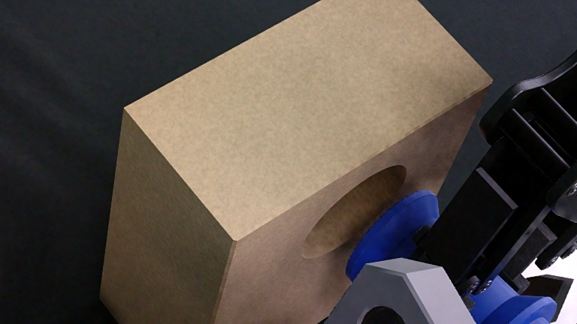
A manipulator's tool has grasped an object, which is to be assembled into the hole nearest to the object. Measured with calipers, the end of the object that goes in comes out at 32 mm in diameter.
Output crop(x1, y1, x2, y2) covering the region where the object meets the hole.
crop(257, 4, 577, 324)
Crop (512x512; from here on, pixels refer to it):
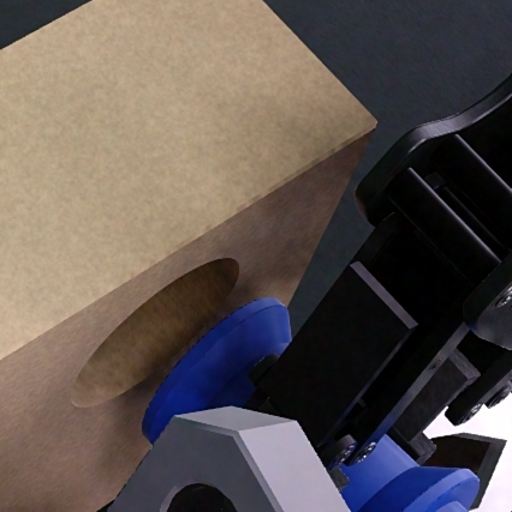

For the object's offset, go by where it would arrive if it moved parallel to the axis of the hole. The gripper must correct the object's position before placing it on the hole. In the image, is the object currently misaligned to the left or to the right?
To the right

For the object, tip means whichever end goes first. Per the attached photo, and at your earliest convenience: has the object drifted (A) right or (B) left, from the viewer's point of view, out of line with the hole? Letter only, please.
A

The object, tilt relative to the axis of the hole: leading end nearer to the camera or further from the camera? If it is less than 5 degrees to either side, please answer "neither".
neither

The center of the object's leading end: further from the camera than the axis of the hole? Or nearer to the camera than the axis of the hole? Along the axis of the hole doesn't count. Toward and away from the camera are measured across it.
Further

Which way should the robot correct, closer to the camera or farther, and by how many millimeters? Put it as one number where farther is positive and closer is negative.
-12.8 mm

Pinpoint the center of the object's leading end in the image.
(210, 368)

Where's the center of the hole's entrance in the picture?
(155, 333)

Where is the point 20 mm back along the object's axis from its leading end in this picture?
(295, 449)

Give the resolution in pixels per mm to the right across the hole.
6.1

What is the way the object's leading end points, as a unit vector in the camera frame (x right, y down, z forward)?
[-0.67, -0.65, 0.37]

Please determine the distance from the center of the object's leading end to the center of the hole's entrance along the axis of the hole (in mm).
7.1

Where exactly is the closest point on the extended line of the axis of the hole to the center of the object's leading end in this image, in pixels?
(183, 365)

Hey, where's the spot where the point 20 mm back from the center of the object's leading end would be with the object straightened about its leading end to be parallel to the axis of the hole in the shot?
(288, 457)

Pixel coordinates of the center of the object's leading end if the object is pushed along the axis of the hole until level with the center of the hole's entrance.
(183, 337)
